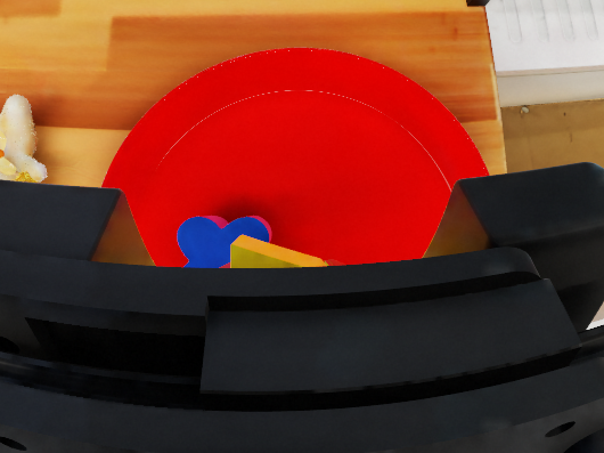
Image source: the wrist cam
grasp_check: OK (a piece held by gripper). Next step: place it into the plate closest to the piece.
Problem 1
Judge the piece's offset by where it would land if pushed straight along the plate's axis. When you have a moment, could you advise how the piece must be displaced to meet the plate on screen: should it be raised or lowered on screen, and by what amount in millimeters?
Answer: Raised, 13.6 mm
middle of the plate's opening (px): (301, 252)
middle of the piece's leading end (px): (282, 302)
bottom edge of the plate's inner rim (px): (300, 441)
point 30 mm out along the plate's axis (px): (307, 258)
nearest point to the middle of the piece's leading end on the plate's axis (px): (310, 262)
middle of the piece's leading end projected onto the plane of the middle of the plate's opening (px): (279, 283)
